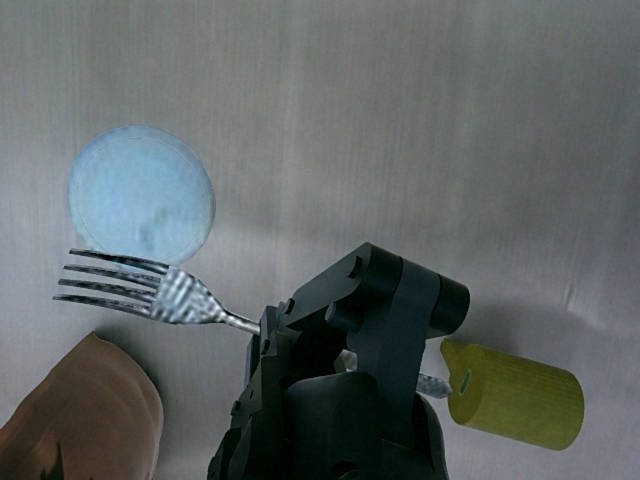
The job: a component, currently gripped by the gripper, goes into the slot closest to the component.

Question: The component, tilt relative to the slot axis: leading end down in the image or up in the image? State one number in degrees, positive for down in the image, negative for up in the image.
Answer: 3
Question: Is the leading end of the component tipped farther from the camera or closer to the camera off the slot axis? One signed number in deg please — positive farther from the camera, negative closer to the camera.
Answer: 13
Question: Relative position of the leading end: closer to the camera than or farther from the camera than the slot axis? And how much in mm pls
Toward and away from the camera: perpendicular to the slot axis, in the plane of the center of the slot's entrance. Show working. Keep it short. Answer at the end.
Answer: Leading end at (450, 392), slot at (465, 383)
Gap along the axis ≈ 9.3 mm
Pushed straight in, it lands at (468, 398)
Its miss has a component of 6.5 px closer to the camera
Scale that way ≈ 0.97 px/mm
Offset = 6.5 / 0.97 = 6.7 mm
Answer: 6.7 mm closer
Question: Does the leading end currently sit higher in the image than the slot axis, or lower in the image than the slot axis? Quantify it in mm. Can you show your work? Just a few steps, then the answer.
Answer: Leading end at (450, 392), slot at (465, 383)
Gap along the axis ≈ 9.3 mm
Pushed straight in, it lands at (468, 398)
Its miss has a component of 13.5 px down in the image
Scale that way ≈ 2.15 px/mm
Offset = 13.5 / 2.15 = 6.3 mm
Answer: 6.3 mm lower
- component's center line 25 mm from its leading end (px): (406, 377)
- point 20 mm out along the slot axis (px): (426, 372)
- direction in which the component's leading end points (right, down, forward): [0.88, 0.37, 0.29]
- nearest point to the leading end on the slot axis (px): (447, 377)
